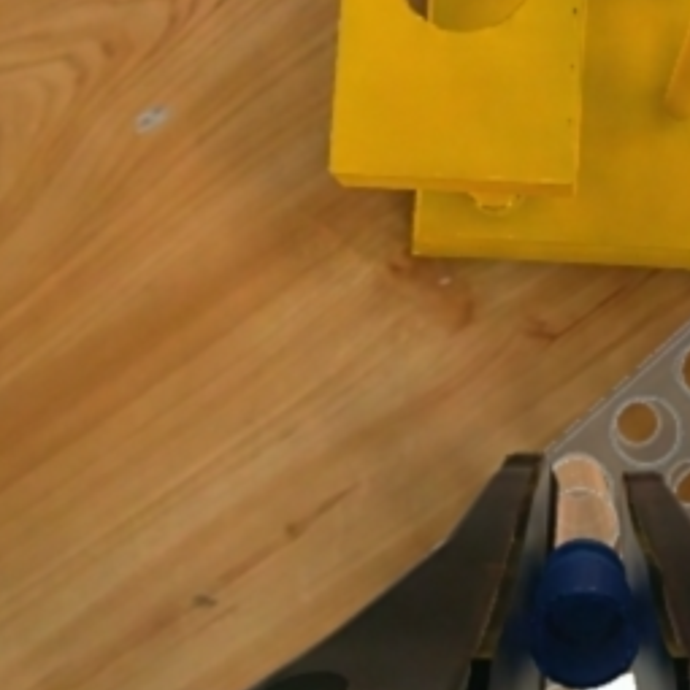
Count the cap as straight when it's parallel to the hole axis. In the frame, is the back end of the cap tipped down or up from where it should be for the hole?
down

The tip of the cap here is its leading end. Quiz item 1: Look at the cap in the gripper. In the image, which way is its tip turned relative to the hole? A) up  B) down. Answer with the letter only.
A

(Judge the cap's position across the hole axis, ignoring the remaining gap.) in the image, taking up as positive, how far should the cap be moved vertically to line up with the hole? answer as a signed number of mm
+1 mm
